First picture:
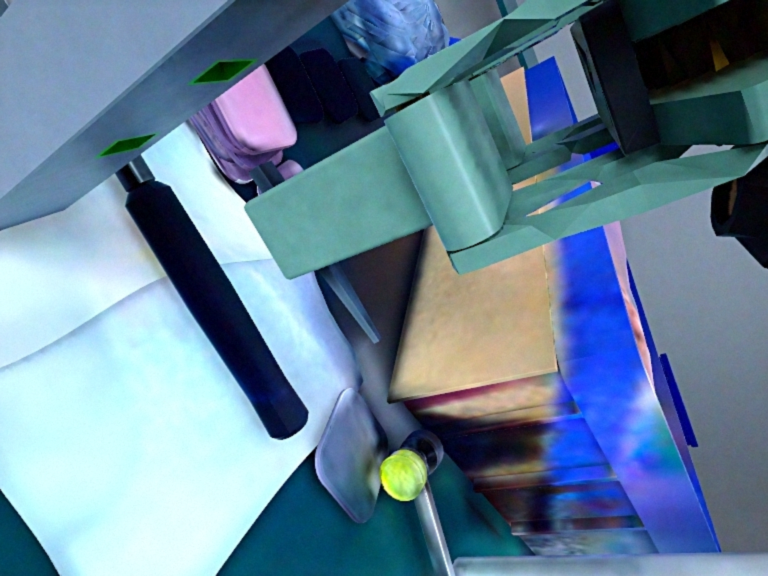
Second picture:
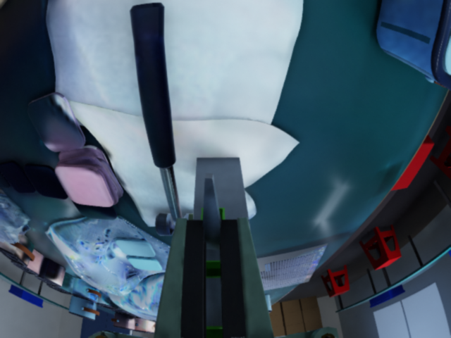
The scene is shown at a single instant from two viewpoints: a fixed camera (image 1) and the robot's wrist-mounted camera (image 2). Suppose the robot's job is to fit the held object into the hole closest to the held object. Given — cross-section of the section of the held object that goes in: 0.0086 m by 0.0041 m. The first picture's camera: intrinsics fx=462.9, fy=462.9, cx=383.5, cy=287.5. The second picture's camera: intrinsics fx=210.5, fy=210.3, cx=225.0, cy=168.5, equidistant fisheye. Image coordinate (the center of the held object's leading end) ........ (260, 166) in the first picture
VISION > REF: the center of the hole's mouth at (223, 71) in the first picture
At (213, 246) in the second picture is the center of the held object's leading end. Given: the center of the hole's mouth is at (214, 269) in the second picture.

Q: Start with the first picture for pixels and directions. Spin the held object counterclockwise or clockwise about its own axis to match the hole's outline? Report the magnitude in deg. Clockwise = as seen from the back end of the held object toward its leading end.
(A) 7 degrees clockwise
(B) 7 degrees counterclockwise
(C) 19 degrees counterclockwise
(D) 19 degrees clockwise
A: B

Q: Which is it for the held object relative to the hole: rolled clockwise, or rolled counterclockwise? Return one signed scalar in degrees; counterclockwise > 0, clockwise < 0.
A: -7

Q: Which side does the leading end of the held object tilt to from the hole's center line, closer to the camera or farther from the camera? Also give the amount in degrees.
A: 2 degrees farther

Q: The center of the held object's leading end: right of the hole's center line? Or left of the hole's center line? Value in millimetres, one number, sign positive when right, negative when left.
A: -3.9

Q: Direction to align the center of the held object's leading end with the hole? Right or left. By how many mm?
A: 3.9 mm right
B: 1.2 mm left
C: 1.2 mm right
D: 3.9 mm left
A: A

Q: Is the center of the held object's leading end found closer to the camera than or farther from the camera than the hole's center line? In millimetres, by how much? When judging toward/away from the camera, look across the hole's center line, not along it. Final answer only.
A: 2.9 mm farther

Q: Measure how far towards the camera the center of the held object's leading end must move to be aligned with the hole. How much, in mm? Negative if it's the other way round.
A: 2.9

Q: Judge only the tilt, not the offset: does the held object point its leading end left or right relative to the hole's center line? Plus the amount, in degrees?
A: 5 degrees left

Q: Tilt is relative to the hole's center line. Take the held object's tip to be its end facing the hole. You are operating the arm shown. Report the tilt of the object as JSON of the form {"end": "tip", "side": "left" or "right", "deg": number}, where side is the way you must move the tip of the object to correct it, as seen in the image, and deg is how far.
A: {"end": "tip", "side": "right", "deg": 5}

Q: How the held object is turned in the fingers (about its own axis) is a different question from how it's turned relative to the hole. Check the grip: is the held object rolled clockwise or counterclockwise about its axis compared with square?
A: clockwise
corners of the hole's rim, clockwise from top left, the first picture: (192, 82), (219, 62), (253, 60), (228, 79)
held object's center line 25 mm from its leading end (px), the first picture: (311, 241)
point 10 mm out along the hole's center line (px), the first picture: (244, 108)
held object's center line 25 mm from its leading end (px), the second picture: (212, 227)
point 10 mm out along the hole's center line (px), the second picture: (214, 263)
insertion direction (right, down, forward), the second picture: [-0.04, 0.73, 0.69]
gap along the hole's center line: 24.5 mm
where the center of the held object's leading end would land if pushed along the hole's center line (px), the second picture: (214, 262)
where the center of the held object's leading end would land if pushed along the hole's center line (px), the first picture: (212, 80)

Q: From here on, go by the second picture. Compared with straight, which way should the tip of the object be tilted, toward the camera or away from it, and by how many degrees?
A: Toward the camera, 6°
